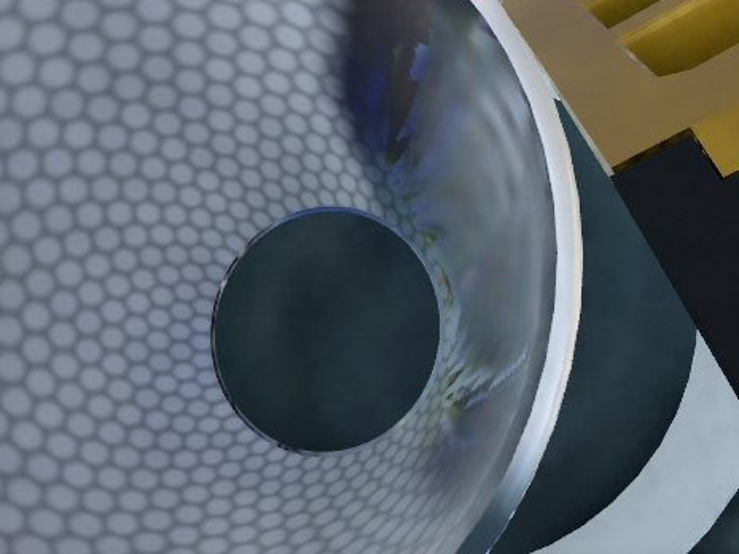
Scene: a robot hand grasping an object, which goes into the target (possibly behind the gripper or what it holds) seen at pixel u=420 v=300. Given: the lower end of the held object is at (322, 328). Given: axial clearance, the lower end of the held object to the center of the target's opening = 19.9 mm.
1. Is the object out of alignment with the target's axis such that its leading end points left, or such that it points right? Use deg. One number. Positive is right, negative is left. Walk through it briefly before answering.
Leading end at (322, 328)
30 mm back along its center line: (212, 289)
If it were straight, that would be at (228, 243)
The difference has a component of 17.9 px left
At about 9.43 px/mm, that's 17.9 / 9.43 = 1.9 mm
Its top leans asin(1.9 / 30) = 4° that way, so its leading end points right
Answer: 4

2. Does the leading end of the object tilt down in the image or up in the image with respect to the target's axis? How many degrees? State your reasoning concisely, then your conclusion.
Leading end at (322, 328)
30 mm back along its center line: (212, 289)
If it were straight, that would be at (228, 243)
The difference has a component of 42.2 px down in the image
At about 9.49 px/mm, that's 42.2 / 9.49 = 4.4 mm
Its top leans asin(4.4 / 30) = 8° that way, so its leading end points up in the image
Answer: Up, 8 degrees

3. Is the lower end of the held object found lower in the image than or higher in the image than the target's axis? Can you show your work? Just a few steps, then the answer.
Leading end at (322, 328), target at (420, 300)
Gap along the axis ≈ 19.9 mm
Pushed straight in, it lands at (368, 369)
Its miss has a component of 63.6 px down in the image
Scale that way ≈ 7.15 px/mm
Offset = 63.6 / 7.15 = 8.9 mm
Answer: Lower
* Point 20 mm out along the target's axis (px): (380, 250)
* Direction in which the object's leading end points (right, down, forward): [0.43, 0.24, 0.87]
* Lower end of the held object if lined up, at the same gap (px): (380, 250)
